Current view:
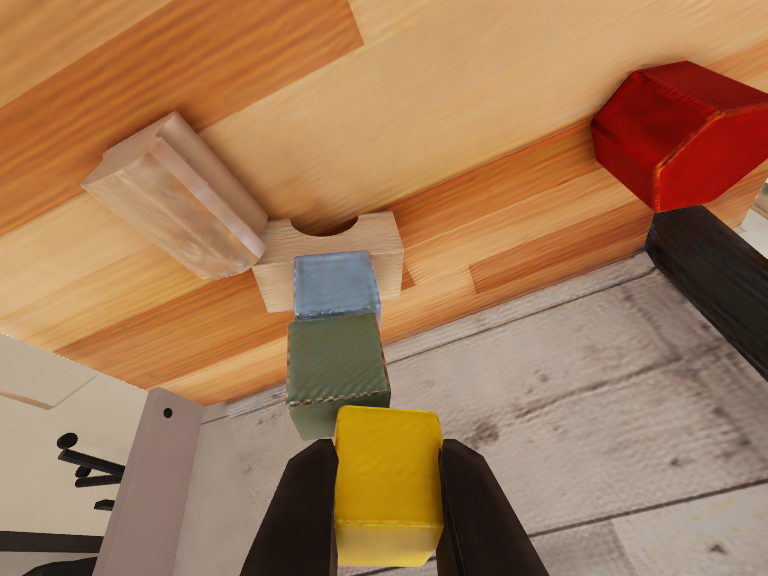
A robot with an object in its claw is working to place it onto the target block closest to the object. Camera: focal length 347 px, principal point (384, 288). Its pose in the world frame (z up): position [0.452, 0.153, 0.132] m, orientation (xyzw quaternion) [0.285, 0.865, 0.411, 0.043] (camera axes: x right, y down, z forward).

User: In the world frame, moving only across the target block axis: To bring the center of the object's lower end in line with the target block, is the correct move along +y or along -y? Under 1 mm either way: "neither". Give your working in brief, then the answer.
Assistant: Move right ≈ -11.1 mm, along [-0.84, 0.54, 0.00]
Move farther from the camera ≈ -1.5 mm, along [0.54, 0.84, 0.00]
y: -11.1 × 0.54 + -1.5 × 0.84 = -7.3 mm
Answer: -y
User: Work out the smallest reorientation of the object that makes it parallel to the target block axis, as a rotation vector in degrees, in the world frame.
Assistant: [-13, 0, 0]
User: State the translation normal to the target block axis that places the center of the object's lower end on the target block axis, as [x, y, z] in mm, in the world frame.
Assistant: [8.5, -7.3, 0.0]
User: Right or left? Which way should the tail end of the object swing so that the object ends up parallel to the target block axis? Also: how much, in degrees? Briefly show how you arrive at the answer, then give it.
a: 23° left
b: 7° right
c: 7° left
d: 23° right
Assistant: Leading end at (380, 434)
20 mm back along its center line: (383, 506)
If it were straight, that would be at (392, 509)
The difference has a component of 9.2 px left
At about 3.78 px/mm, that's 9.2 / 3.78 = 2.4 mm
Its tail end leans asin(2.4 / 20) = 7° that way, so its leading end points right
Answer: b
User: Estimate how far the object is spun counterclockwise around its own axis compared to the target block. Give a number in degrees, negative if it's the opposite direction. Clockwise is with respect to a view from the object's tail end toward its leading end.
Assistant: -10
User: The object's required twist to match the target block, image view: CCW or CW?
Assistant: CCW
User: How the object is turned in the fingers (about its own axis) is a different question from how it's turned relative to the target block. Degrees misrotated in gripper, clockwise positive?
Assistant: +8°
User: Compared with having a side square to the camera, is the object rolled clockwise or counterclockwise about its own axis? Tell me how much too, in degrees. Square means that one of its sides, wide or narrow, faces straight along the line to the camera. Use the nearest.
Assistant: 11° clockwise
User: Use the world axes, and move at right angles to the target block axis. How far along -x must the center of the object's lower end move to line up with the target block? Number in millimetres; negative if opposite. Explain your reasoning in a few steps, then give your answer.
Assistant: Move right ≈ -11.1 mm, along [-0.84, 0.54, 0.00]
Move farther from the camera ≈ -1.5 mm, along [0.54, 0.84, 0.00]
x: -11.1 × -0.84 + -1.5 × 0.54 = 8.5 mm
Answer: -8.5
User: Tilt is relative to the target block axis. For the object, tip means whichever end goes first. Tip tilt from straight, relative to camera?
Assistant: 11° away from the camera.
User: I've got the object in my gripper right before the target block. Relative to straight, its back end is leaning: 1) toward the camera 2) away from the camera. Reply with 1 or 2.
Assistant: 1
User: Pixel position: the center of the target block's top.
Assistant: (342, 419)
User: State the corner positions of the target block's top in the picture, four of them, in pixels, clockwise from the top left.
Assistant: (284, 406), (392, 390), (388, 429), (300, 442)
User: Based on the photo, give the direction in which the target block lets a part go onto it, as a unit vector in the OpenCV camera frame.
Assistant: [-0.16, -0.74, 0.66]
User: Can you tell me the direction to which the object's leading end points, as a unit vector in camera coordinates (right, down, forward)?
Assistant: [-0.04, -0.61, 0.79]
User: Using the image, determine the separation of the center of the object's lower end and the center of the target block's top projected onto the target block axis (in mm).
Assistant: 5.9
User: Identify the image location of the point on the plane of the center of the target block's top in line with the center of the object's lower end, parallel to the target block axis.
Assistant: (378, 415)
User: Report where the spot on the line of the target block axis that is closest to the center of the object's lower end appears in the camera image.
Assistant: (344, 438)
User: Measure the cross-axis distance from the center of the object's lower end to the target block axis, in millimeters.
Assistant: 11.2
